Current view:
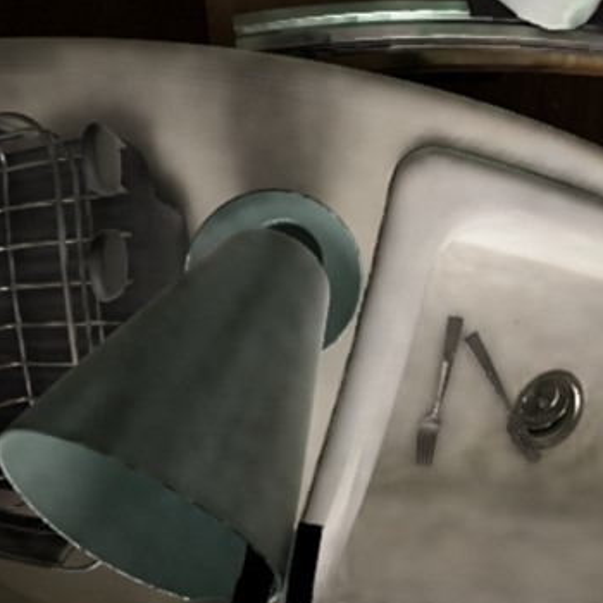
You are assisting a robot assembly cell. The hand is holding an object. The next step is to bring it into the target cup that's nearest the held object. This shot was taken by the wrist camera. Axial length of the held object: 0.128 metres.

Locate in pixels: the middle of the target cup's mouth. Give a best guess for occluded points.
(272, 279)

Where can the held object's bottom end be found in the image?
(267, 282)

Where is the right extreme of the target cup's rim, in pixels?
(360, 281)

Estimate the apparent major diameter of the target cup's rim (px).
174 px

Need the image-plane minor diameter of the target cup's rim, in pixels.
170 px

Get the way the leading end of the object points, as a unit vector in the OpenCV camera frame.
[0.34, -0.56, 0.75]

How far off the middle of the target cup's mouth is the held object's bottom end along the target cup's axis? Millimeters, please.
Can't tell exactly when looking along the axis: probably 14 to 38 mm. A look from the side would settle it.

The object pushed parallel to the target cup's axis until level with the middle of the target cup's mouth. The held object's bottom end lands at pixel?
(271, 277)

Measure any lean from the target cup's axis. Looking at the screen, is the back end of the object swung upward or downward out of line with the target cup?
downward

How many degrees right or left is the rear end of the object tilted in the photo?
12.8° left.

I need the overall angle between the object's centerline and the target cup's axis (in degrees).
29.8°
